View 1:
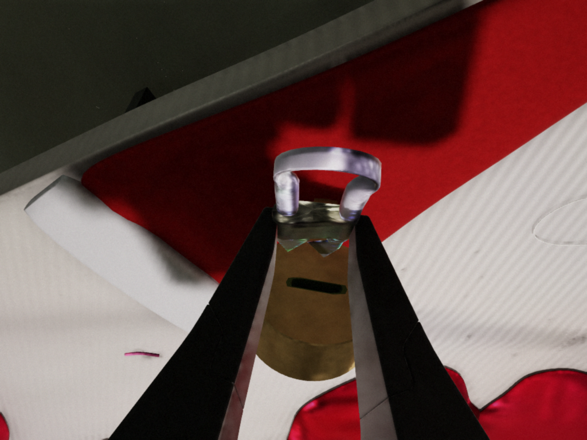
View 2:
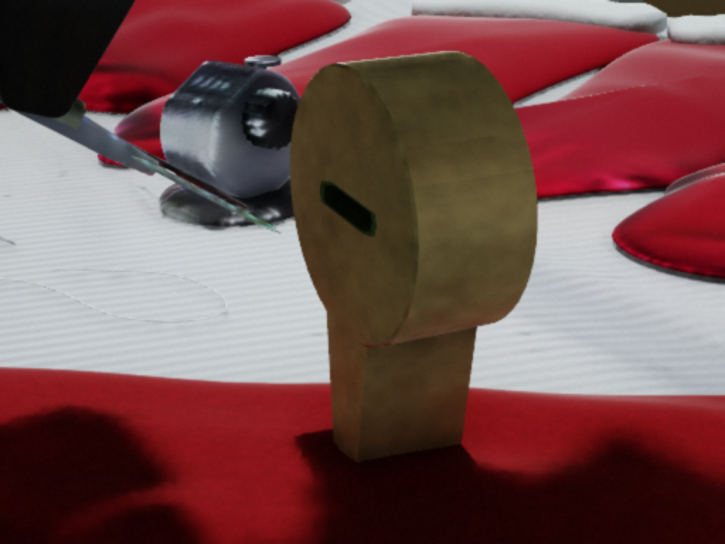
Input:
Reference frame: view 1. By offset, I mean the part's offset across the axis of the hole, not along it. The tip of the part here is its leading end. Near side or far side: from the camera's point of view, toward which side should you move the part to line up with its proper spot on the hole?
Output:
Far side
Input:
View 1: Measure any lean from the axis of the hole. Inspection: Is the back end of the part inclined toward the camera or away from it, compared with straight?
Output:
The back end is inclined 34° toward the camera.
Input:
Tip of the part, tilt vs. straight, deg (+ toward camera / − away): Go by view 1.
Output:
-34°
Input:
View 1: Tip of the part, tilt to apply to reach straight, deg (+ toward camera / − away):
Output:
34°
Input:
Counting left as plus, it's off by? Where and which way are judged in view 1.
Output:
6.8 mm
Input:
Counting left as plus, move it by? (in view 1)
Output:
-6.8 mm
